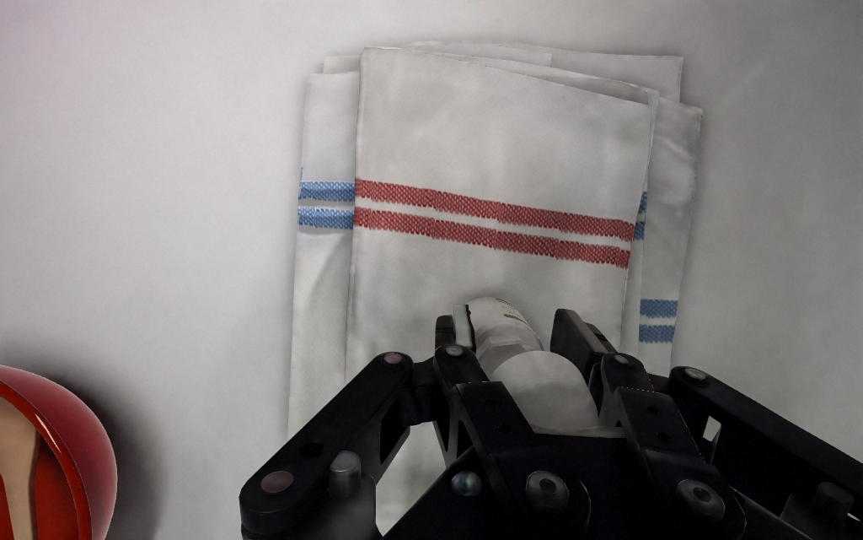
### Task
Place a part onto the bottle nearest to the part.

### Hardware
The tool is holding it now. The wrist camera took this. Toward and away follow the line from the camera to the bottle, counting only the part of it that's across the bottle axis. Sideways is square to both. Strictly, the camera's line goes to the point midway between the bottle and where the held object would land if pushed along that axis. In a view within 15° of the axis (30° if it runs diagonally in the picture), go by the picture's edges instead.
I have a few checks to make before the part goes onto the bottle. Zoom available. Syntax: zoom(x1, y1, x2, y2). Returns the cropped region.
zoom(410, 300, 610, 500)
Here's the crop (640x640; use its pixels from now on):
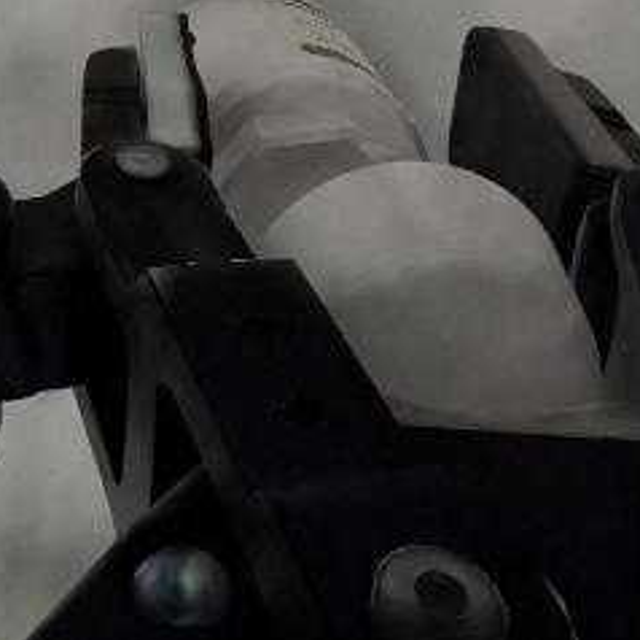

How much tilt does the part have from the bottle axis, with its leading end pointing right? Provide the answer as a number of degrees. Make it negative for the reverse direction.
4

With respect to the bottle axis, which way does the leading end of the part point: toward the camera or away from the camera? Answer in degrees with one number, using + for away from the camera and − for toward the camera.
-6

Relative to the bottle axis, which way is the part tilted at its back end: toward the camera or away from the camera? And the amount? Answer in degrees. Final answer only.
6° away
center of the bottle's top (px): (317, 239)
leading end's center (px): (397, 326)
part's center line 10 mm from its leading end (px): (424, 384)
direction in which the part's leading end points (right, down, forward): [0.01, -0.19, 0.98]
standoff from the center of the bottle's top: 30.1 mm
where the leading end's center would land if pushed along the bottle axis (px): (336, 228)
